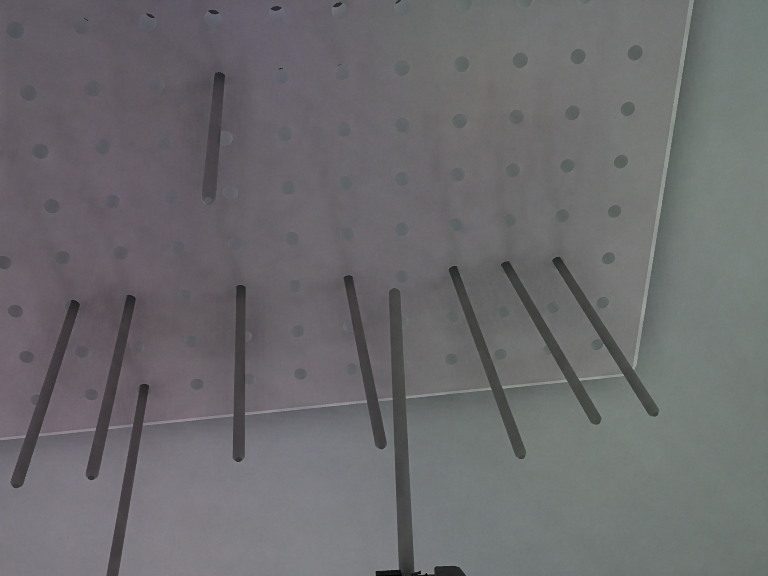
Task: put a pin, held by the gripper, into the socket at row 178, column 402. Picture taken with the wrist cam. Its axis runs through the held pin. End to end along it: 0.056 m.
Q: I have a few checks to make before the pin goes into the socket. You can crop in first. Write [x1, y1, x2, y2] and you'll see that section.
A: [120, 100, 540, 520]
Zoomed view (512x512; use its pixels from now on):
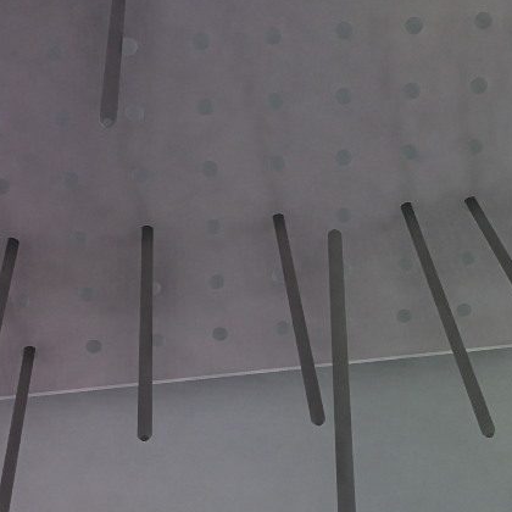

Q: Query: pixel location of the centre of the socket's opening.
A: [343, 96]

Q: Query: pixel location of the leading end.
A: [334, 231]

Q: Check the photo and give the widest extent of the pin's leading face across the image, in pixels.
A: 14 px

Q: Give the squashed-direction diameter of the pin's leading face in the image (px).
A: 10 px

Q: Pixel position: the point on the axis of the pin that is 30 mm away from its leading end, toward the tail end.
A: [343, 438]

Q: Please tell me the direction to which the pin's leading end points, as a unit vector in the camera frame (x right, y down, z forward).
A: [-0.02, -0.68, 0.74]

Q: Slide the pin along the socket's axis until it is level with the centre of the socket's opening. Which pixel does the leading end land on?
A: [302, 120]

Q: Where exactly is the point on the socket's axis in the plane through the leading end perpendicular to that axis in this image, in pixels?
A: [385, 203]

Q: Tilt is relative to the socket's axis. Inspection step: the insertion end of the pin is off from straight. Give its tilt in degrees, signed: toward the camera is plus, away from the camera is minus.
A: 10.7°

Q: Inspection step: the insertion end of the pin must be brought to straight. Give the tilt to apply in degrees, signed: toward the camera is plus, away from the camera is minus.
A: -10.7°

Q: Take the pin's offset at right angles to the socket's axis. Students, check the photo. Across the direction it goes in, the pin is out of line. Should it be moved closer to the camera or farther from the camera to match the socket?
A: Closer

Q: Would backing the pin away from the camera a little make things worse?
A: Yes

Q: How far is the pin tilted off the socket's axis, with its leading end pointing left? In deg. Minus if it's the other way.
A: -9.7

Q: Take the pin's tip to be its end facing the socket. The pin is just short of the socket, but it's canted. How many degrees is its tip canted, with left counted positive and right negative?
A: -9.7°
